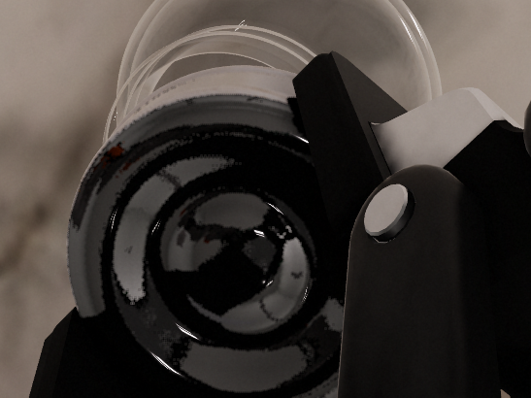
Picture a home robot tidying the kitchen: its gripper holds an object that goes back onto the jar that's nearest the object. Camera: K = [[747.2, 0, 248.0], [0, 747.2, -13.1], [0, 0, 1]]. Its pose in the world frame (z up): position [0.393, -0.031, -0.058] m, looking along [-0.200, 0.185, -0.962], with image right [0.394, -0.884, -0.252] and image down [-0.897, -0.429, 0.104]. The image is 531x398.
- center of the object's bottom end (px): (248, 226)
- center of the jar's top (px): (220, 170)
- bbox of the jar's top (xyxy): [99, 39, 352, 298]
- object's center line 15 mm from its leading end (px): (233, 272)
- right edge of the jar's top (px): (354, 183)
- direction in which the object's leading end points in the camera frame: [0.14, -0.11, 0.98]
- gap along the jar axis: 13.9 mm
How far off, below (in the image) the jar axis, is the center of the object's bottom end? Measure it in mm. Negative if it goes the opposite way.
+3.5
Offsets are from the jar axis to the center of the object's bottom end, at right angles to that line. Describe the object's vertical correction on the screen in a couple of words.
Move it up
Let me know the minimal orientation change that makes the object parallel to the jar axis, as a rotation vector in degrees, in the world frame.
[-6, -2, 0]
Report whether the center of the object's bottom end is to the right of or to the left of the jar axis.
right
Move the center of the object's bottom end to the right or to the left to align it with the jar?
left
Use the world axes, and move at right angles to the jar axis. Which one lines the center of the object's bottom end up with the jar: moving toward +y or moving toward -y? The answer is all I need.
+y
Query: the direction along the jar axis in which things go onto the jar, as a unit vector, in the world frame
[0.00, 0.00, -1.00]
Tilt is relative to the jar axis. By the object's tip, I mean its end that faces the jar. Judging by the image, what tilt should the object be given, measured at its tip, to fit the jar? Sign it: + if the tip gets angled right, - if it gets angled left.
6°
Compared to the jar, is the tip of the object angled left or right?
Left.
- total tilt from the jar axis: 6 deg
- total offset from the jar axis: 9.5 mm
